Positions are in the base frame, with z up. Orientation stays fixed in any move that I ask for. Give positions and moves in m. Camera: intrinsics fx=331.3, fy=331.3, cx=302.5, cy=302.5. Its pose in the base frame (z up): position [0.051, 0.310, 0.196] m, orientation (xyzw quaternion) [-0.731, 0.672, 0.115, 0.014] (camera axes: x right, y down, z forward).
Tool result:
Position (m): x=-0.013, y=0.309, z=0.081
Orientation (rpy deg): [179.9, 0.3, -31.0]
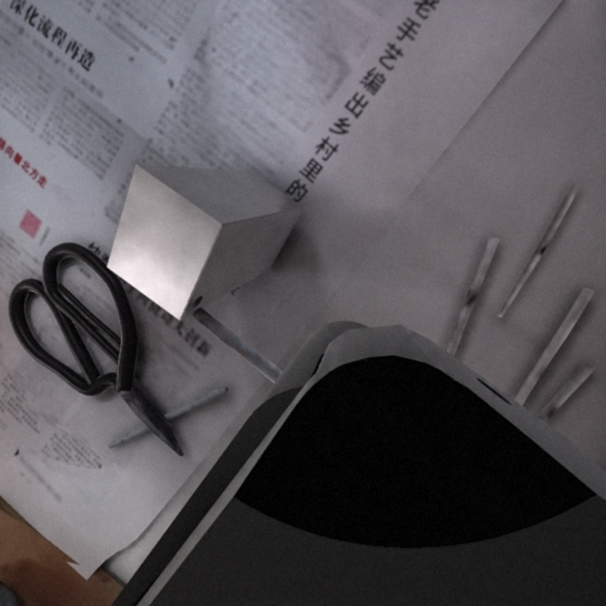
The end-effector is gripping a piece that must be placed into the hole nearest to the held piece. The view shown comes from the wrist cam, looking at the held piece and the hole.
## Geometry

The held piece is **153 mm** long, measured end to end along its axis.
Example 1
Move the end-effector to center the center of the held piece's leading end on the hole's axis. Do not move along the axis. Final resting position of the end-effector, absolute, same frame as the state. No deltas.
x=-0.010, y=0.307, z=0.082
